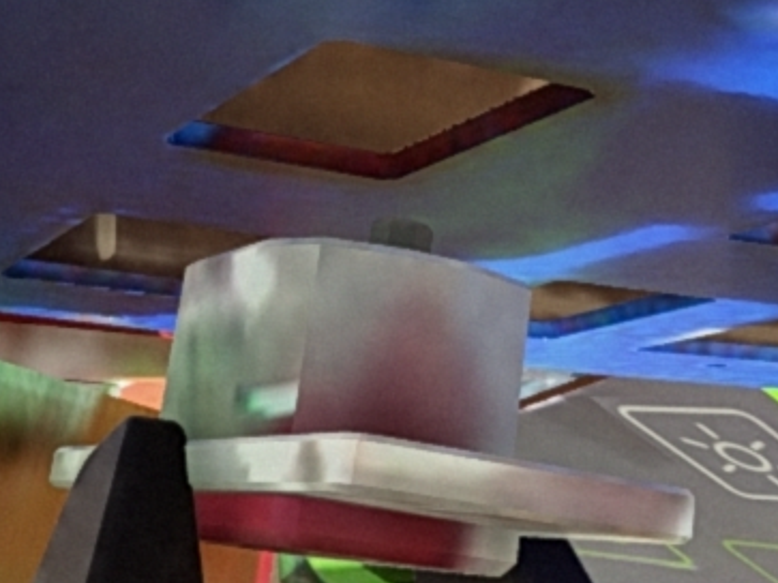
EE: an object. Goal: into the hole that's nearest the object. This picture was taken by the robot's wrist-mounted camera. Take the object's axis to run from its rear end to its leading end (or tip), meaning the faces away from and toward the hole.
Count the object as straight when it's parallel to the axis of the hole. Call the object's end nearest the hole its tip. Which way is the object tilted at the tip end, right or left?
Right
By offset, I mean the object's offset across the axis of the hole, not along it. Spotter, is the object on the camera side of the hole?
No
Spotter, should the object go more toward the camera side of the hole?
Yes
